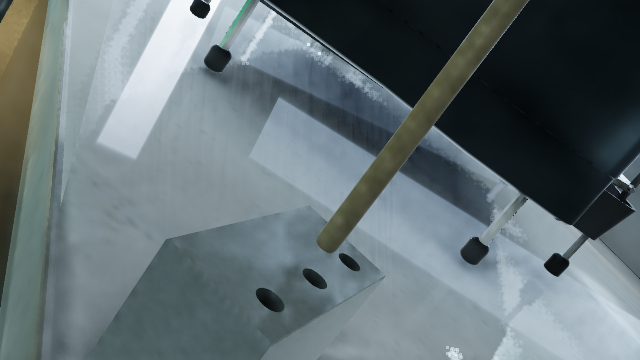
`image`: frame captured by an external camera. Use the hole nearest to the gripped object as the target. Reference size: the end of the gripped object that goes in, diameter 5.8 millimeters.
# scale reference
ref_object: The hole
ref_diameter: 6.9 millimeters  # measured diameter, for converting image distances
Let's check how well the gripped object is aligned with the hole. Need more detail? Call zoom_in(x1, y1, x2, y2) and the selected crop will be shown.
zoom_in(250, 160, 410, 320)
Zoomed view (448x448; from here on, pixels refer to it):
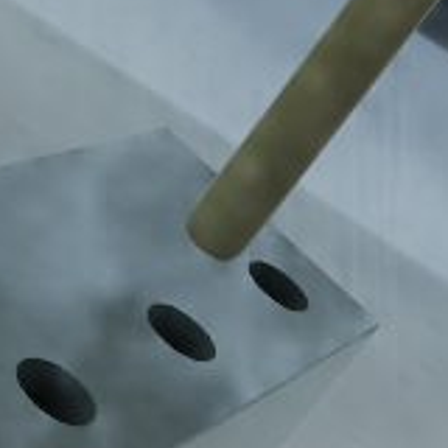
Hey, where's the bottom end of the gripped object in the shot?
(207, 245)
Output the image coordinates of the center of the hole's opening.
(181, 332)
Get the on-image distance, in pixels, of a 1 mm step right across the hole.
12.0
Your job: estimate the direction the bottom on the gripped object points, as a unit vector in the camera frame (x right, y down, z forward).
[-0.56, 0.77, 0.31]
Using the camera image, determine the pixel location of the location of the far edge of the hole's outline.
(192, 318)
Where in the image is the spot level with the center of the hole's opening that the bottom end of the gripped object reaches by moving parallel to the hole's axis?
(168, 295)
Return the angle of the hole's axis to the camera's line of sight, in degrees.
65
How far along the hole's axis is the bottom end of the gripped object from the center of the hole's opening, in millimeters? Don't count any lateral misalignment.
5.9 mm
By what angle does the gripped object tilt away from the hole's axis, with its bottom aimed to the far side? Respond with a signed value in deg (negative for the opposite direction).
0
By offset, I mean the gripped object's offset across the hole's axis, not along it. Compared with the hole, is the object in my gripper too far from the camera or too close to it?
It's too far from the camera.
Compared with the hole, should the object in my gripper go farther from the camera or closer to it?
It should go closer to the camera.
